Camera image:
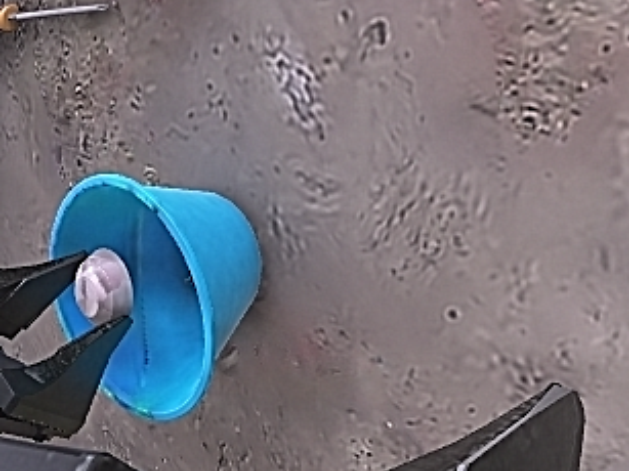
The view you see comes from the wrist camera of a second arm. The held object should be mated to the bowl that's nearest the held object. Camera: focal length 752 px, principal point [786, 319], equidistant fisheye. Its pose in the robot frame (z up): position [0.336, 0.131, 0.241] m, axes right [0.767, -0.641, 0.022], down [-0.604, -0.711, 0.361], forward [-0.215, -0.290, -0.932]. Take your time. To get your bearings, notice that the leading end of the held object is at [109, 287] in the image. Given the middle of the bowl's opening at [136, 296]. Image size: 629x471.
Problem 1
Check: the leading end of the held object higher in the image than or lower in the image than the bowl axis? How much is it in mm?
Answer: Higher, 13.4 mm

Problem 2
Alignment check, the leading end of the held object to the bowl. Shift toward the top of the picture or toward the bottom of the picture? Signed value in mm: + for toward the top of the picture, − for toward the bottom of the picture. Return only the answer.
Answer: -13.4

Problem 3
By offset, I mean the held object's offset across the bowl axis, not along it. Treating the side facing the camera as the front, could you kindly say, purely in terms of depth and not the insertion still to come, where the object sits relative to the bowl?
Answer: Behind it

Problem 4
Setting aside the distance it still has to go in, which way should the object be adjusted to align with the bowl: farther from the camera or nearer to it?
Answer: Nearer

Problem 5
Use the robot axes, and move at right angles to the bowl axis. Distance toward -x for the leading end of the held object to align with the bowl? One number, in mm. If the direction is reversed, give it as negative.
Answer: -2.1

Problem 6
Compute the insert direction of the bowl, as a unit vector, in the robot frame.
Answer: [0.00, 0.00, -1.00]

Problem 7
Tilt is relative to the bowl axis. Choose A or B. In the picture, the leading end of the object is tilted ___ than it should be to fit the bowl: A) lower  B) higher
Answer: A

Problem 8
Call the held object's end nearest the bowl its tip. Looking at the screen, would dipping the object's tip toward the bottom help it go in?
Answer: No

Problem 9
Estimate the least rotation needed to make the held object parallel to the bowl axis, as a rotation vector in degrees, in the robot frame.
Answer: [4, -2, 0]

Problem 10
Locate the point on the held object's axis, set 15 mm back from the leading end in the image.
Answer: [93, 293]

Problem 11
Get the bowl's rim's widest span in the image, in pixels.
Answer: 215 px

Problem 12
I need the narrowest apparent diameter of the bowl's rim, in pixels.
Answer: 126 px

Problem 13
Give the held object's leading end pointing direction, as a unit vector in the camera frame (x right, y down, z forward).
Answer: [-0.01, -0.29, 0.96]

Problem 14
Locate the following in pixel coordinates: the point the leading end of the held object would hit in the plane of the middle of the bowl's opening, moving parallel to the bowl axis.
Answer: [122, 280]

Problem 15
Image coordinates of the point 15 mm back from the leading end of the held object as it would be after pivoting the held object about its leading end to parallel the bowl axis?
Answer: [94, 295]
